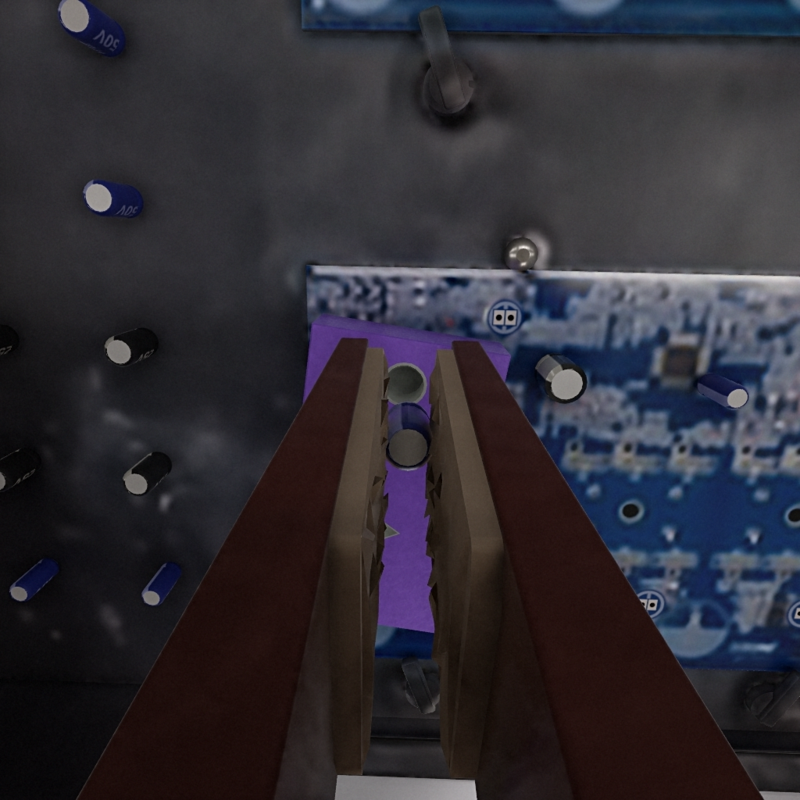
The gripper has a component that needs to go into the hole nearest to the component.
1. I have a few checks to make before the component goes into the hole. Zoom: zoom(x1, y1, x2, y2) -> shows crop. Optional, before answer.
zoom(350, 320, 540, 510)
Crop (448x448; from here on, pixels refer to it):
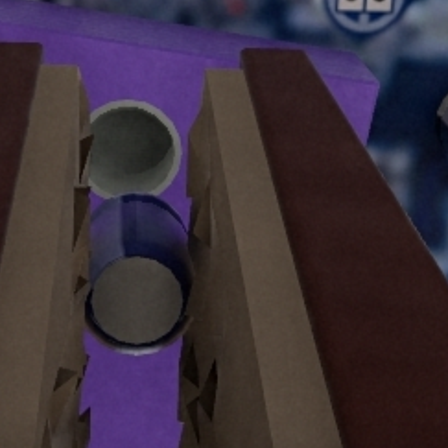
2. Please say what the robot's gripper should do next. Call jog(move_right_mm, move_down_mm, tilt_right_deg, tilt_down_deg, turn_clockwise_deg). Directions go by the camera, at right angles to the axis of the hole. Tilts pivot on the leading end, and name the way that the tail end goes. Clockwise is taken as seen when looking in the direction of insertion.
jog(-0.9, 1.7, -1, 3, 0)
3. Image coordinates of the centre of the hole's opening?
(127,152)
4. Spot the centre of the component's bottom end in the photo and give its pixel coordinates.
(135,241)
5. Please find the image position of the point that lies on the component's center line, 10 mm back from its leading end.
(136,295)
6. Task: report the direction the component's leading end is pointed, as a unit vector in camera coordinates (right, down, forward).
[0.00, -0.24, 0.97]
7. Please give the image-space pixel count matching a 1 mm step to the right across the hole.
12.6
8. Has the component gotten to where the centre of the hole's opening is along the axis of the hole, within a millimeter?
No
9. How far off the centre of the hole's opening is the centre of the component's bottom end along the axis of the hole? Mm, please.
26 mm
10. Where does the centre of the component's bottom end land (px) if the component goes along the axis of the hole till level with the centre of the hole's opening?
(138,131)
